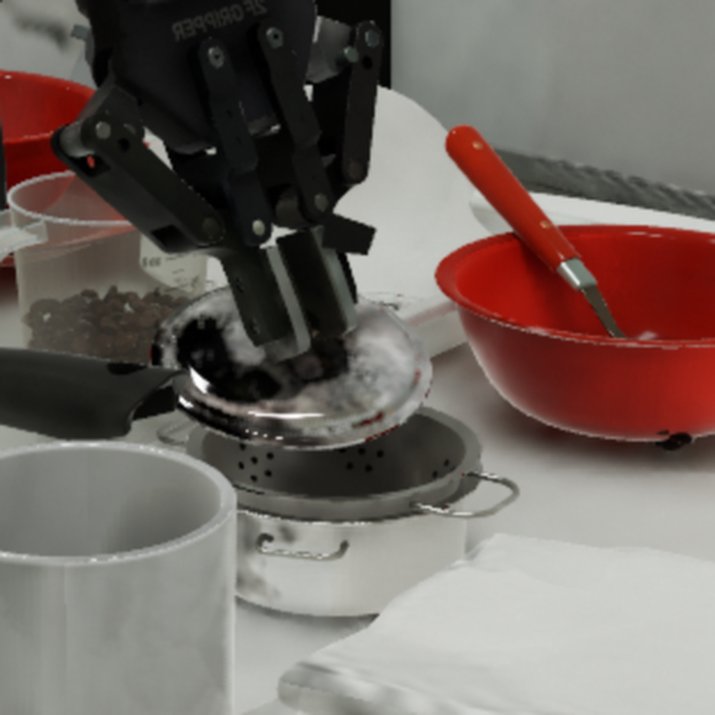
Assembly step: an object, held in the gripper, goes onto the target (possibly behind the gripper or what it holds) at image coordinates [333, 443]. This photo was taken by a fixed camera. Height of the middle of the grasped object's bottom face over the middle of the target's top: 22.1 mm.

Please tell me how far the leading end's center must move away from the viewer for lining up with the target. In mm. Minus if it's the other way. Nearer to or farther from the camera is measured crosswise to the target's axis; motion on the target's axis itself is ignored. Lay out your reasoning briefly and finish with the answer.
Leading end at (291, 363), target at (333, 443)
Gap along the axis ≈ 22.1 mm
Pushed straight on, it lands at (290, 423)
Its miss has a component of 19.6 px away from the viewer
Scale that way ≈ 1.04 px/mm
Offset = 19.6 / 1.04 = 18.8 mm
Answer: -18.8
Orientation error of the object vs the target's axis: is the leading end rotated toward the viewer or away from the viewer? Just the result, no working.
Away
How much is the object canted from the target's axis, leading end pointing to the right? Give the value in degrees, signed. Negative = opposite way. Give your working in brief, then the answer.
Leading end at (291, 363)
10 mm back along its center line: (294, 339)
If it were straight, that would be at (292, 335)
The difference has a component of 1.9 px to the right
At about 2.92 px/mm, that's 1.9 / 2.92 = 0.7 mm
Its back end leans asin(0.7 / 10) = 4° that way, so its leading end points to the left
Answer: -4
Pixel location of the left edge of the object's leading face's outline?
(150, 353)
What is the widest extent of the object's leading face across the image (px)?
283 px
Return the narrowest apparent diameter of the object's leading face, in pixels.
166 px
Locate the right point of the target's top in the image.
(482, 445)
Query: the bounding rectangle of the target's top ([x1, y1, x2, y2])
[185, 393, 481, 500]
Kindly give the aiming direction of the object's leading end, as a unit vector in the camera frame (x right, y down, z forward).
[-0.11, 0.86, 0.49]
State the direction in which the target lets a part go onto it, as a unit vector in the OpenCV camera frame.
[-0.03, 0.97, 0.23]
